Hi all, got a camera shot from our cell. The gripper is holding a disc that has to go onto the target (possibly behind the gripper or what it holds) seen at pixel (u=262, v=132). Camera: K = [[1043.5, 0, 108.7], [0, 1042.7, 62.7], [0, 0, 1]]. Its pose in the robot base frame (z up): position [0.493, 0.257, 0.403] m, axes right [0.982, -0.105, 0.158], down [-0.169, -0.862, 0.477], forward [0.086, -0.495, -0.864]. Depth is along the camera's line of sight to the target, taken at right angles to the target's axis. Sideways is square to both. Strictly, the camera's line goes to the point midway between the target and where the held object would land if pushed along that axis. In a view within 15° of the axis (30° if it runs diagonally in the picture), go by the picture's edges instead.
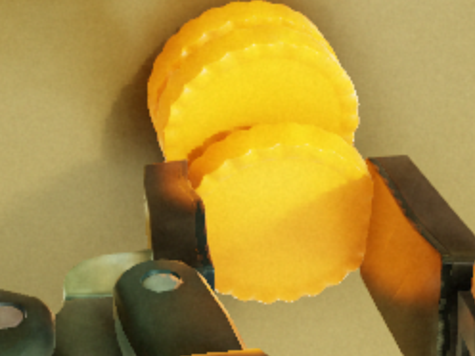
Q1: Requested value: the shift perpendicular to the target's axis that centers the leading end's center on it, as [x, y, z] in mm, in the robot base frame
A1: [-0.5, 11.9, 0.0]
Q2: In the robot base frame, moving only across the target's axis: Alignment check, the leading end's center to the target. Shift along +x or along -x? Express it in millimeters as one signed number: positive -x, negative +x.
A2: 1
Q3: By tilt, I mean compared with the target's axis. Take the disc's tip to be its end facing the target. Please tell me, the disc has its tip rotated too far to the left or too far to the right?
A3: Too far to the right.
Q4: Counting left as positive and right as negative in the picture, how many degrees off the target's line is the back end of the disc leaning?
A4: 7.3°
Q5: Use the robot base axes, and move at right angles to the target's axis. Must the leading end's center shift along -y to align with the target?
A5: No
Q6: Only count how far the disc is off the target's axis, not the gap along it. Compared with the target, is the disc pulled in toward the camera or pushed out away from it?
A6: Pushed out
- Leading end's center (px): (273, 202)
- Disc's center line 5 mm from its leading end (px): (278, 222)
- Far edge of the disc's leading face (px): (307, 268)
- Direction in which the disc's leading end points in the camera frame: [-0.03, -0.51, 0.86]
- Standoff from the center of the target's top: 3 mm
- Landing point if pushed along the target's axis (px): (268, 192)
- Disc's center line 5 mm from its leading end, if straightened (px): (282, 220)
